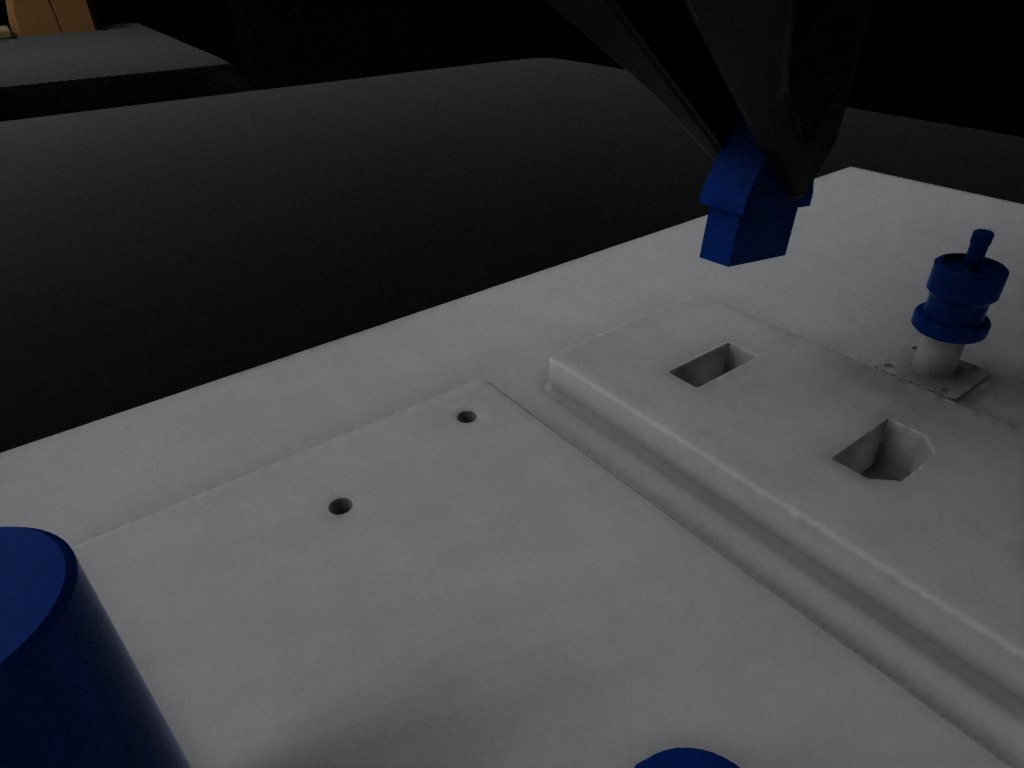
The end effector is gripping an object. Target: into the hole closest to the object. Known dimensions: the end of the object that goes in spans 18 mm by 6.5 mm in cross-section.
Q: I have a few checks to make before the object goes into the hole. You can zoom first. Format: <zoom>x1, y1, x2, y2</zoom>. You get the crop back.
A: <zoom>560, 30, 980, 450</zoom>
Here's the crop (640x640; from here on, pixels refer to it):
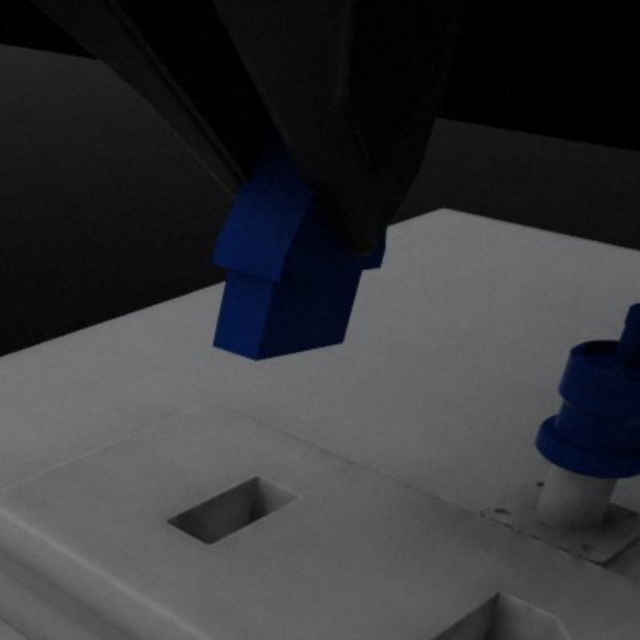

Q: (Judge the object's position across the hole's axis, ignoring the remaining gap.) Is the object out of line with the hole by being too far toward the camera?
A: Yes

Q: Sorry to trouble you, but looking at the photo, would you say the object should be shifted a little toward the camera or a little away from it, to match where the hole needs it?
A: away

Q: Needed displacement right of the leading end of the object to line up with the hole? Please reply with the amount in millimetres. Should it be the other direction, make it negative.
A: -2.0

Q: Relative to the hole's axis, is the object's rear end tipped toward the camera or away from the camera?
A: away

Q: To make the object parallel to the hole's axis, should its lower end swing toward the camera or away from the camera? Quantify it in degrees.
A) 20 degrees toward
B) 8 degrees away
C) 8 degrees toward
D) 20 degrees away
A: B

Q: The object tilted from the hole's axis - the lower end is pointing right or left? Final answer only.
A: left

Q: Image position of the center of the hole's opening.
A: (234, 508)

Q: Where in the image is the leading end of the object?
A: (279, 344)

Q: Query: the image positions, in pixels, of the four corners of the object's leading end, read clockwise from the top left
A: (211, 345), (299, 329), (343, 343), (256, 361)

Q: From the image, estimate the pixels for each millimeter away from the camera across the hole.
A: 3.7

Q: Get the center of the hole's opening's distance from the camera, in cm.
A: 14.6 cm

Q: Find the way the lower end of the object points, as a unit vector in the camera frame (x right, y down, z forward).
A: [-0.07, 0.89, 0.45]

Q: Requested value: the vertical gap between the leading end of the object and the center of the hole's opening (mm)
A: 24.6 mm

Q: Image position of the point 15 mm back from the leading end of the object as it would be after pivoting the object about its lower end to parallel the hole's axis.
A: (300, 221)

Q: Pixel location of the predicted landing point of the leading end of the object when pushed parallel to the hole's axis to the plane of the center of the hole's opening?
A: (249, 514)

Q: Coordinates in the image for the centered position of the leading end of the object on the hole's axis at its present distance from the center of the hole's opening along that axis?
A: (262, 339)
